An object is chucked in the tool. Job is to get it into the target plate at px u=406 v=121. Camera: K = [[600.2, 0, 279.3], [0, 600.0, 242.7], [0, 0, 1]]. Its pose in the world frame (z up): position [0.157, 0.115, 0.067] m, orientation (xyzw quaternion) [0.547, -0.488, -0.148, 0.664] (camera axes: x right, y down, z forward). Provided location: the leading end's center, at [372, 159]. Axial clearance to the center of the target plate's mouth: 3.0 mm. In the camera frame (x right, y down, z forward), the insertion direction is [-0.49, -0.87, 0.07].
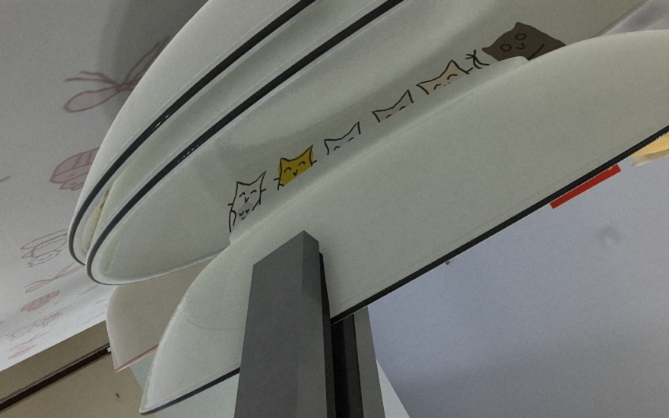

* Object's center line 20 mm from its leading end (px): [404, 211]
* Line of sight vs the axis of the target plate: 81.8 degrees
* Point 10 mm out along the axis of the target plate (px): [423, 149]
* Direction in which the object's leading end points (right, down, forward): [-0.50, -0.86, 0.09]
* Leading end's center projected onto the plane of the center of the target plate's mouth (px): [368, 152]
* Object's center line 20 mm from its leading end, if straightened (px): [403, 212]
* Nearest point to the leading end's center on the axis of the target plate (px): [411, 129]

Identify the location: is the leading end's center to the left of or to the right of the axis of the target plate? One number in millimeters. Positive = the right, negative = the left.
-14.9

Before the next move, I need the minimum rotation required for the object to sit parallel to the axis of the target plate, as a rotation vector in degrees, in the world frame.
[0, -1, 0]

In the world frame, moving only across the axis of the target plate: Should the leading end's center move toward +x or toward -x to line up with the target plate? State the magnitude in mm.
+x, 21.1 mm

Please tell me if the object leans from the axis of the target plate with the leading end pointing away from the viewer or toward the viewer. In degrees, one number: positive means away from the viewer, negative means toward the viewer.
0.5

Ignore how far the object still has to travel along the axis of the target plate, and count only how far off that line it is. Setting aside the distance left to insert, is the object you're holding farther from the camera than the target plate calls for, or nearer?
Farther

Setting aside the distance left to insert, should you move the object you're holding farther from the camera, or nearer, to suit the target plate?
Nearer

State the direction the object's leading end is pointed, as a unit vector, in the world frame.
[-0.02, 0.01, -1.00]

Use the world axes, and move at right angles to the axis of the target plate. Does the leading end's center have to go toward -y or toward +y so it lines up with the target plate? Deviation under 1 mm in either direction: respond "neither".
+y

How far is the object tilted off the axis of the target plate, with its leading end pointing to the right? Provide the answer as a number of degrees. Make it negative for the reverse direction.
-1.1
